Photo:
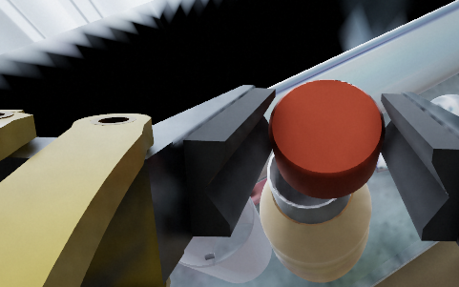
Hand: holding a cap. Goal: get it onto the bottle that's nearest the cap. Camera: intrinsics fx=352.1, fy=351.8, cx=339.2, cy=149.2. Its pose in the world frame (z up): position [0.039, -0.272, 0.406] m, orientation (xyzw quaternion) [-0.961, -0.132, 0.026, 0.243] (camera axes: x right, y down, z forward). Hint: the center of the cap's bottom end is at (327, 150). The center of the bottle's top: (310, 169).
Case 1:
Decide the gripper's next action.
Shift the cap 7.4 mm left and 1.7 mm towards the camera. Then guide it straight on.

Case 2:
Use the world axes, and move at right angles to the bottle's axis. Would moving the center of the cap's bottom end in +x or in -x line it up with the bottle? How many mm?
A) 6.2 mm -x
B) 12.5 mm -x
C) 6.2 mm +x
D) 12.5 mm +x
A

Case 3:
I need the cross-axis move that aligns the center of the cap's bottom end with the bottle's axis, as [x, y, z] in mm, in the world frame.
[-6.2, -4.3, 0.0]

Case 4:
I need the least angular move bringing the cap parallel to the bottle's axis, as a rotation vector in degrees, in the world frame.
[0, -1, 0]
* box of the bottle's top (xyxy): [266, 132, 353, 210]
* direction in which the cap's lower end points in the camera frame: [-0.03, 0.46, 0.88]
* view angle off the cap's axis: 28°
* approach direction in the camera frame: [-0.01, 0.47, 0.88]
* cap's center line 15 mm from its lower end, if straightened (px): (326, 130)
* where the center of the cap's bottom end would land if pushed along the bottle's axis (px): (327, 163)
